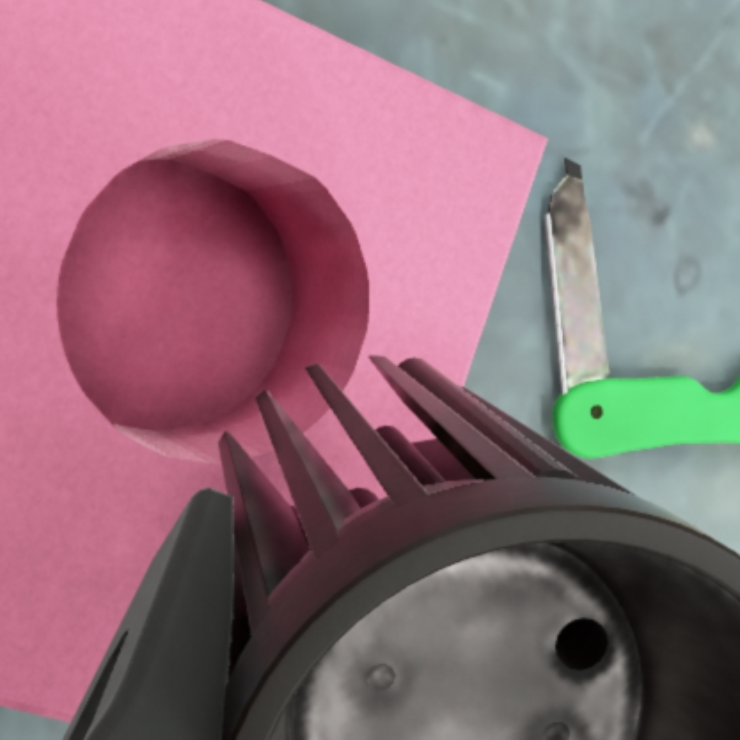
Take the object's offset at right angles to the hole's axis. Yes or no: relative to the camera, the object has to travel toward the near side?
Yes

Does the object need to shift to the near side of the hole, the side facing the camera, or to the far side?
near

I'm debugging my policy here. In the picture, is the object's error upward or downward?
Downward

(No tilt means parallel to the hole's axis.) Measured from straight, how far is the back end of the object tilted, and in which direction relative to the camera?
9°, toward the camera

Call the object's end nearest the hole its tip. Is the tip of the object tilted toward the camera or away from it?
away

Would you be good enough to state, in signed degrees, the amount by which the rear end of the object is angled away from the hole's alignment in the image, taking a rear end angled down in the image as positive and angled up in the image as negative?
+10°
